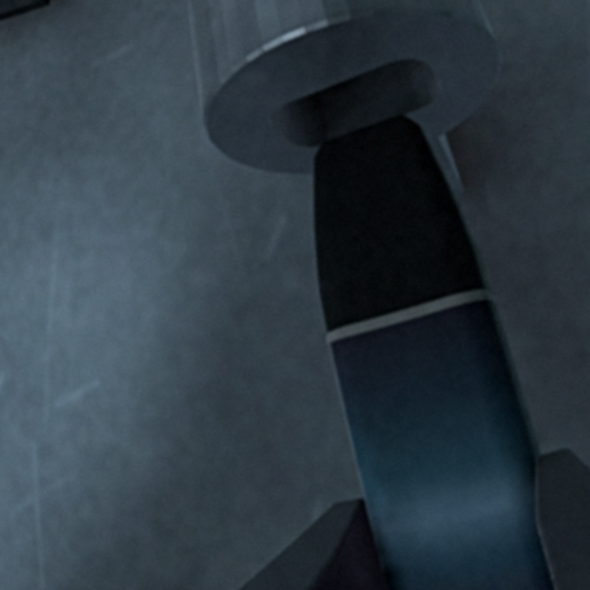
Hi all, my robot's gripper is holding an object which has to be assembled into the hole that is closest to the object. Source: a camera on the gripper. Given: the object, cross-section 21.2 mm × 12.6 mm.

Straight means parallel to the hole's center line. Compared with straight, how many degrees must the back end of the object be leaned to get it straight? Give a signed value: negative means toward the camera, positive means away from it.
-2°
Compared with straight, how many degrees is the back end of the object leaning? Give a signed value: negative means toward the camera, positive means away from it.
+2°
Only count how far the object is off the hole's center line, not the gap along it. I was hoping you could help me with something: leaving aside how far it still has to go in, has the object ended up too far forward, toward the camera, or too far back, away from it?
forward
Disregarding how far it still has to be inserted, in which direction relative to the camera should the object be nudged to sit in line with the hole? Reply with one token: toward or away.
away
